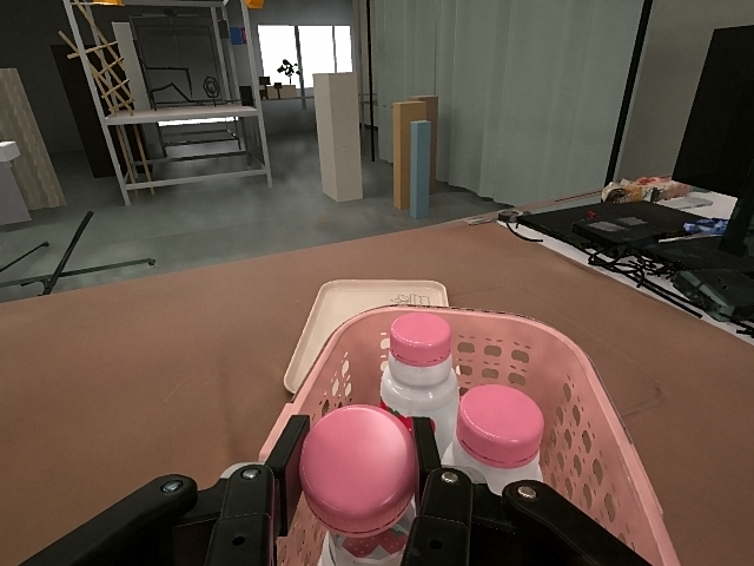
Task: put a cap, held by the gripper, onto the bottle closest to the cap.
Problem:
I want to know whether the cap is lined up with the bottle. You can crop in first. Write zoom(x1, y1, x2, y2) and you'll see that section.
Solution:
zoom(230, 336, 460, 566)
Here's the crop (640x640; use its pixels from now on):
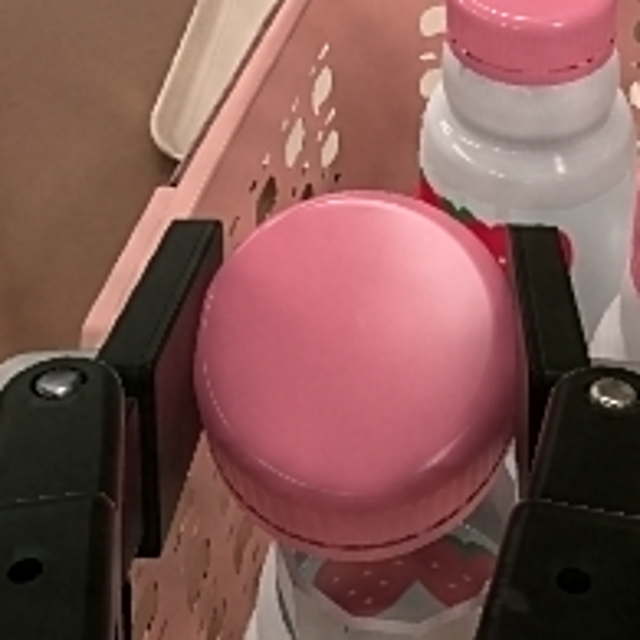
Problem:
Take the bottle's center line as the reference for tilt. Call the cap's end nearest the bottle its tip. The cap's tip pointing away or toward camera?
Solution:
away
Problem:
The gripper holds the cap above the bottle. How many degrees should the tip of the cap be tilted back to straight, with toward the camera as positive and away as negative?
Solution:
+14°
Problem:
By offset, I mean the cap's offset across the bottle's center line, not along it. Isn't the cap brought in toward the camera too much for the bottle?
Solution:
No
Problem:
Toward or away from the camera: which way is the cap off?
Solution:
Away from the camera
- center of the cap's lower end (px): (361,388)
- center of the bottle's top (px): (399,500)
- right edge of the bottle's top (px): (526,489)
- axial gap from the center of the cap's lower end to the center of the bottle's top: 19.6 mm
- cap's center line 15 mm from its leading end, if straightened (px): (355,304)
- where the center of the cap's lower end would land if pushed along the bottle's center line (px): (368,486)
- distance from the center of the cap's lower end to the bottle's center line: 4.8 mm
